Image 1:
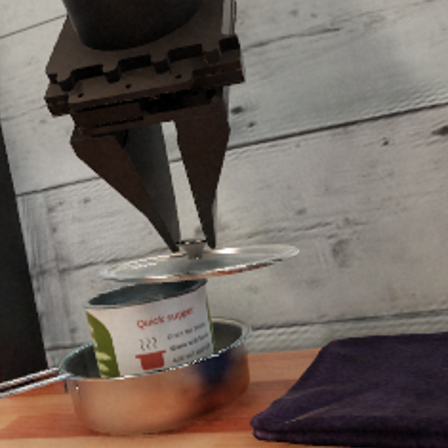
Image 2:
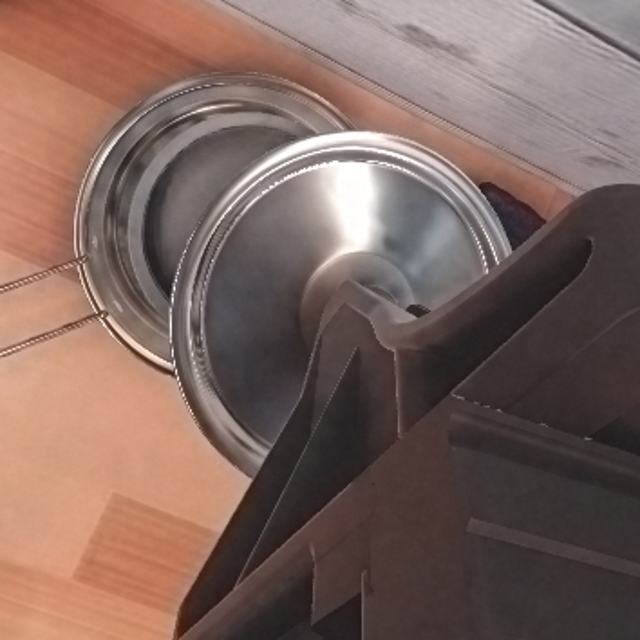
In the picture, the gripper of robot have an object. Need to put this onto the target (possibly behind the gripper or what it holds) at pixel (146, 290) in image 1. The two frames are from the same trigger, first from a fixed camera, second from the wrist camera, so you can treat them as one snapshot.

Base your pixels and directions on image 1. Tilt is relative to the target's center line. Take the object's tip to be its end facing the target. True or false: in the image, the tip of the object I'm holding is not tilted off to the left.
False
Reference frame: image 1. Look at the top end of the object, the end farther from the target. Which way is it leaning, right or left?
Right
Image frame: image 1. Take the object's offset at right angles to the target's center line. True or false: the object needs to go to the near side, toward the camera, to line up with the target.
False
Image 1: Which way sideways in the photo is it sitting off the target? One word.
right
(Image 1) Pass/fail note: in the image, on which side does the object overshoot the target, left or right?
Right
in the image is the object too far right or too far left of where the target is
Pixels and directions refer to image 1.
too far right
